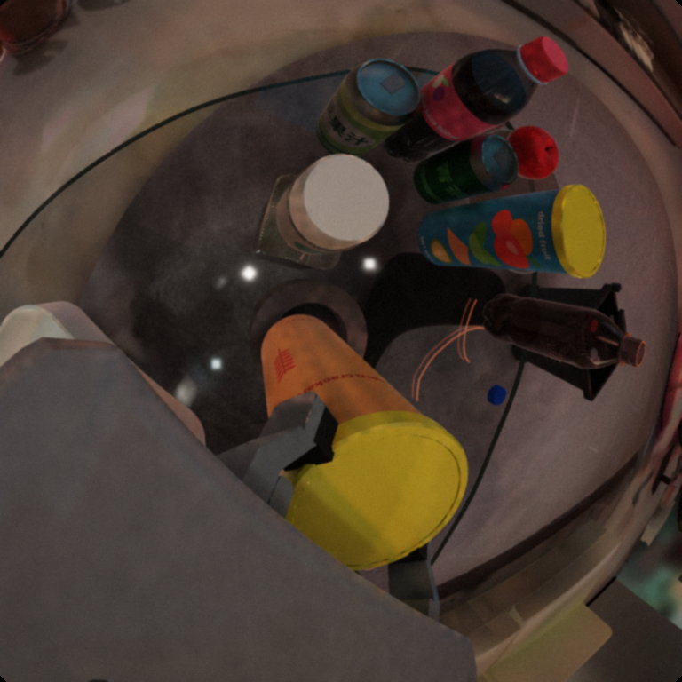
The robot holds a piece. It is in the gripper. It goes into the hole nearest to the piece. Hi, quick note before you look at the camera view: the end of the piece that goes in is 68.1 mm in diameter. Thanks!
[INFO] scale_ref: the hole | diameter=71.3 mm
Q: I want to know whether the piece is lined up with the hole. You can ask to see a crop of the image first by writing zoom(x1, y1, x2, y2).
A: zoom(160, 290, 470, 600)
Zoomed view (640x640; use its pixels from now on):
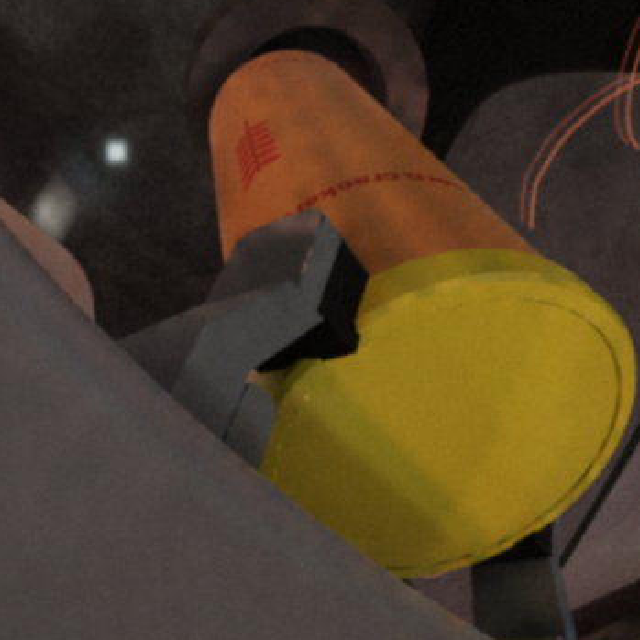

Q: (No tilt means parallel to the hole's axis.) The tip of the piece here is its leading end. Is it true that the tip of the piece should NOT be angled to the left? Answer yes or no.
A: no

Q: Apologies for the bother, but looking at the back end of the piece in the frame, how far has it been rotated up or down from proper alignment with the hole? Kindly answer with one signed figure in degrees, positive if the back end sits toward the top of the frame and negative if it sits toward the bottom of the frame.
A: -2°

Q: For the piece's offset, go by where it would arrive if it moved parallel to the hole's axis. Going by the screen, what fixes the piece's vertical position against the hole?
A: Bring it higher

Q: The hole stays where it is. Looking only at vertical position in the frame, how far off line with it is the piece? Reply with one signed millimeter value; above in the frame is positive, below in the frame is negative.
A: -5.7 mm

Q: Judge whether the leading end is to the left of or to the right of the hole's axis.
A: Left

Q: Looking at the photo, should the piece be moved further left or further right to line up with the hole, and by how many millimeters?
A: Further right, 13.9 mm
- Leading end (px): [287, 126]
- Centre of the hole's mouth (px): [312, 104]
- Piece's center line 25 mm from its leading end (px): [296, 144]
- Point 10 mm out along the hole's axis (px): [317, 109]
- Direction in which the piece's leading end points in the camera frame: [-0.26, -0.25, 0.93]

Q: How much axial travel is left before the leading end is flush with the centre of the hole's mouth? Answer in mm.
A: Hard to tell from this far: probably 0 to 31 mm. A closer look would help.
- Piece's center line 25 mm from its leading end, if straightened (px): [299, 142]
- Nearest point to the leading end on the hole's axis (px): [319, 111]
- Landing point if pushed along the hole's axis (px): [282, 119]
